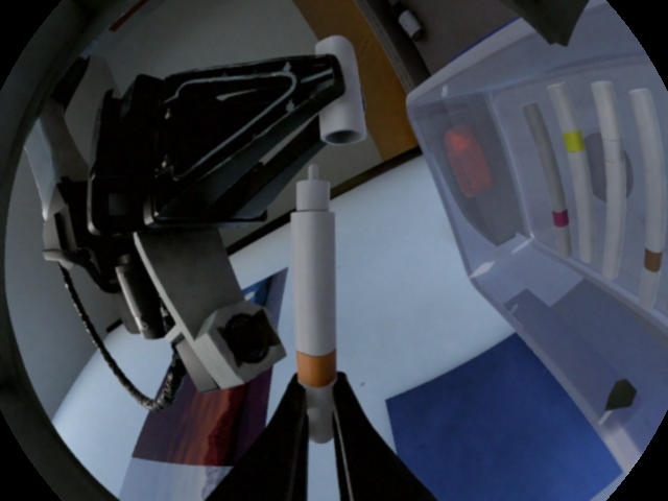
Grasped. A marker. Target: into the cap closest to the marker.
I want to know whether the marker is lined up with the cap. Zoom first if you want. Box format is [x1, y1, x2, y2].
[230, 110, 430, 310]
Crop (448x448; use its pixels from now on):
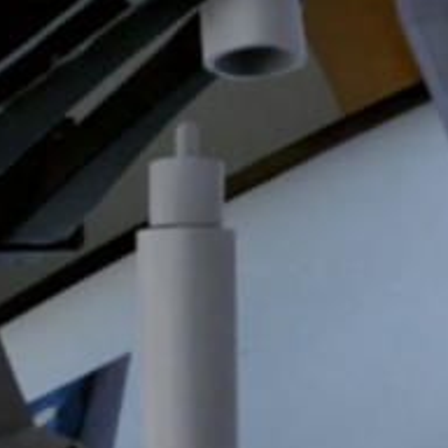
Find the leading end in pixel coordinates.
[186, 121]
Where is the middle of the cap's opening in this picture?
[255, 62]
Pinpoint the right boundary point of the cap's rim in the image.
[297, 60]
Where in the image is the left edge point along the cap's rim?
[213, 65]
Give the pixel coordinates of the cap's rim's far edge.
[254, 76]
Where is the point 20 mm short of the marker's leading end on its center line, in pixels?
[187, 261]
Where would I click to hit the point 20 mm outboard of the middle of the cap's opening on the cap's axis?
[268, 208]
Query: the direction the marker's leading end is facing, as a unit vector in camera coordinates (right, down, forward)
[-0.01, -1.00, -0.08]
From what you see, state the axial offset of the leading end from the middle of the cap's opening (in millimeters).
5.8
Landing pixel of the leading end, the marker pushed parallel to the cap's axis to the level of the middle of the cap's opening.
[184, 83]
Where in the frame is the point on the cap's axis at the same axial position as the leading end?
[259, 102]
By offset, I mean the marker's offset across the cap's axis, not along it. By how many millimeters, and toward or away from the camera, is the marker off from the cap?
6.3 mm away from the camera.
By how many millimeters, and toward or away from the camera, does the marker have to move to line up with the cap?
6.3 mm toward the camera.
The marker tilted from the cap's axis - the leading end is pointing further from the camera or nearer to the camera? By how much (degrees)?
0 degrees
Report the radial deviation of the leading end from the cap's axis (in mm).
11.8
